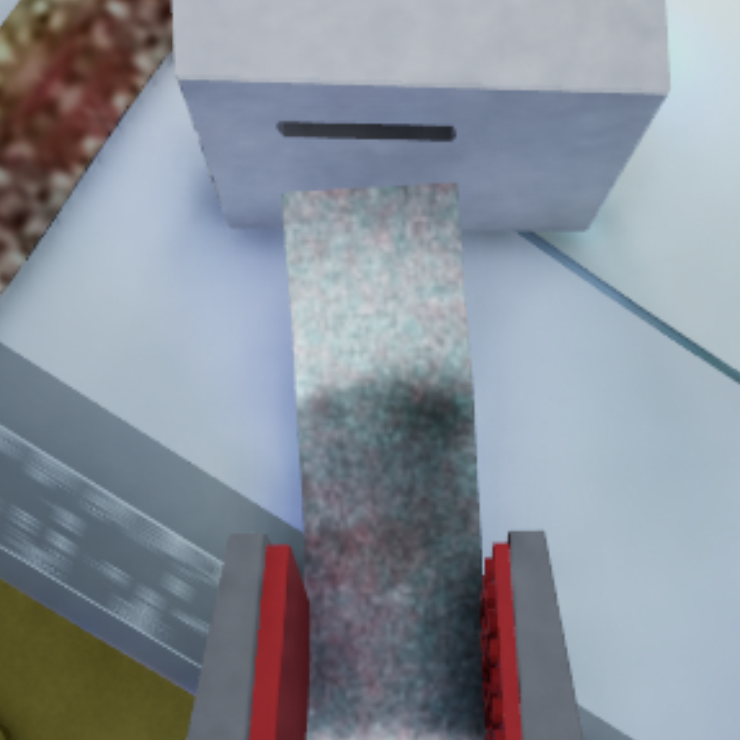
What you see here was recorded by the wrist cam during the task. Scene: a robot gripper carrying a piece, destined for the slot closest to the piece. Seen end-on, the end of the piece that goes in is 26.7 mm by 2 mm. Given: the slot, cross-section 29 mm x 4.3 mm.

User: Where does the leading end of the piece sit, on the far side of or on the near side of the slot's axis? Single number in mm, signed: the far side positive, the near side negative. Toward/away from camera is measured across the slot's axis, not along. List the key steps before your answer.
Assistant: Leading end at [369, 187], slot at [367, 131]
Gap along the axis ≈ 14.1 mm
Pushed straight in, it lands at [365, 94]
Its miss has a component of 36.9 px to the near side
Scale that way ≈ 4.01 px/mm
Offset = 36.9 / 4.01 = 9.2 mm
=> -9.2

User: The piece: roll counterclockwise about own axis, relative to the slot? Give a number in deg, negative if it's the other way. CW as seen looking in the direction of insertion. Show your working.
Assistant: Across its leading end, its midline runs from [284, 190] to [453, 184]
Matched to the slot, that would run from [283, 185] to [453, 188]
So it's rolled about 6° counterclockwise
=> 6

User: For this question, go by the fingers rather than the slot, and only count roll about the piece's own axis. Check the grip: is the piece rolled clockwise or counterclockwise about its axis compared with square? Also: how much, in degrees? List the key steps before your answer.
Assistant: Across its leading end, its midline runs from [284, 190] to [453, 184]
Square in the fingers, that would run from [284, 189] to [453, 184]
So it's rolled about 1° counterclockwise
=> Counterclockwise, 1°

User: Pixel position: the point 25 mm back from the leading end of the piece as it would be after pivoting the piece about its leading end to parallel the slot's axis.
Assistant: [377, 352]
